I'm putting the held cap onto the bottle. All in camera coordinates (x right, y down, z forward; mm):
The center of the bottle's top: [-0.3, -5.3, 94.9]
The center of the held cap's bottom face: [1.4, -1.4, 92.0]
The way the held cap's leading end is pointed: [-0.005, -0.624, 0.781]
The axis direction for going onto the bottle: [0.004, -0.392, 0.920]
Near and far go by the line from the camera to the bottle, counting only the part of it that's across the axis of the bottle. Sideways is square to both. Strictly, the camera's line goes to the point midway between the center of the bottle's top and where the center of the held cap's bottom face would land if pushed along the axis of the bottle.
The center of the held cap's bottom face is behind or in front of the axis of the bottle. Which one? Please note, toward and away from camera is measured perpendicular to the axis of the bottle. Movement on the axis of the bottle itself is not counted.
behind
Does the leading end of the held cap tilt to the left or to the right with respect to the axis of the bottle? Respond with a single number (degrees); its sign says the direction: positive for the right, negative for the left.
0
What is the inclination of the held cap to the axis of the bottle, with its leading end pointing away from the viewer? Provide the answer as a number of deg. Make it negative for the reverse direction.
-16
